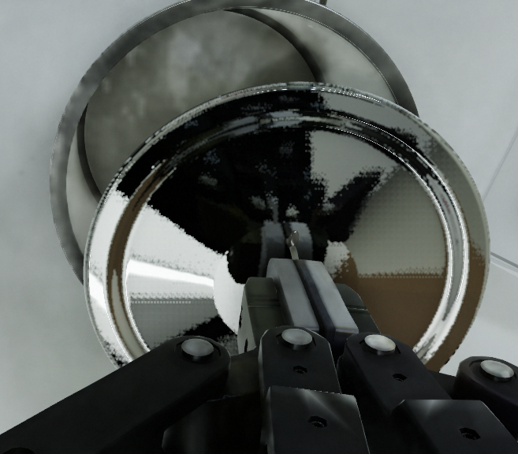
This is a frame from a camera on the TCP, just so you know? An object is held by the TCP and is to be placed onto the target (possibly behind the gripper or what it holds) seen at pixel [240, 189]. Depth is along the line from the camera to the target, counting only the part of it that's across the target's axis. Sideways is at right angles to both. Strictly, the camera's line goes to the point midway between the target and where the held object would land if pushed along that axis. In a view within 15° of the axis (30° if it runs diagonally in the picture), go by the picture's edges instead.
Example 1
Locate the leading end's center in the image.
(283, 280)
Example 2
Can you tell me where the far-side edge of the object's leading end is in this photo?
(368, 416)
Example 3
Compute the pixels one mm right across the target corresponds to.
3.9
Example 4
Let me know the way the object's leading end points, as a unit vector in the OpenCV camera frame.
[0.02, -0.42, 0.91]
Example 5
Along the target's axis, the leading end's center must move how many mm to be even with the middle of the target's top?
10.5 mm
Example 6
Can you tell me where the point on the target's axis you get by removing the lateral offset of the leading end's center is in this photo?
(248, 201)
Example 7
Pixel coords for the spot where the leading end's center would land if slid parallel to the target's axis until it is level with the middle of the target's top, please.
(273, 264)
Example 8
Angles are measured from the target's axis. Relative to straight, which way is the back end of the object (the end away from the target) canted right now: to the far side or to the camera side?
Far side
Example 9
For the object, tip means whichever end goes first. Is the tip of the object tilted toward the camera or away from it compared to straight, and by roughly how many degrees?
Toward the camera, 2°
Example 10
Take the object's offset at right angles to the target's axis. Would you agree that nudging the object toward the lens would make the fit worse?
No
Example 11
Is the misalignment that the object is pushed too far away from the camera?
Yes
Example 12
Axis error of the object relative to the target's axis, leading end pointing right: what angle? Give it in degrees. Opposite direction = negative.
7
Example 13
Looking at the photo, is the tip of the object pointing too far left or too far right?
It's pointing too far right.
